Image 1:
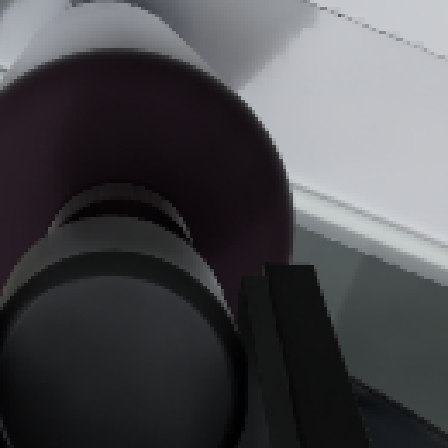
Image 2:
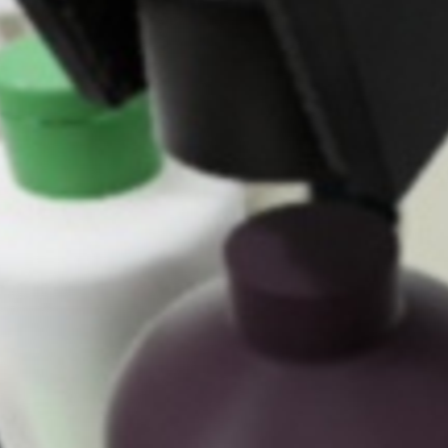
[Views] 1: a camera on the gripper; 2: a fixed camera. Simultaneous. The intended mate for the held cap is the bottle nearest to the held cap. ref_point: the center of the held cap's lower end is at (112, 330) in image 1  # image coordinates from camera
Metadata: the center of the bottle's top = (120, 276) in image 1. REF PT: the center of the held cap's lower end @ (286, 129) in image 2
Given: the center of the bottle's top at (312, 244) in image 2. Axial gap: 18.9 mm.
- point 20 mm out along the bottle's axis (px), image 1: (123, 322)
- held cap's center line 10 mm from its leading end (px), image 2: (282, 57)
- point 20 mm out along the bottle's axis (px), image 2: (302, 120)
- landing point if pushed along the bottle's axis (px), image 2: (297, 246)
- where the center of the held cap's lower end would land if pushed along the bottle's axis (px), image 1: (110, 285)

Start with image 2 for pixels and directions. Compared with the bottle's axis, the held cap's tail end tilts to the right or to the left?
right

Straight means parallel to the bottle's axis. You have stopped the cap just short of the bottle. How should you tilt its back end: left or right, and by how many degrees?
Left, 2°

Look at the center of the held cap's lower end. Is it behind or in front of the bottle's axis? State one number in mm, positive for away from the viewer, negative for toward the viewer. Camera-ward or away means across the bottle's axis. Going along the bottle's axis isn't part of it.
0
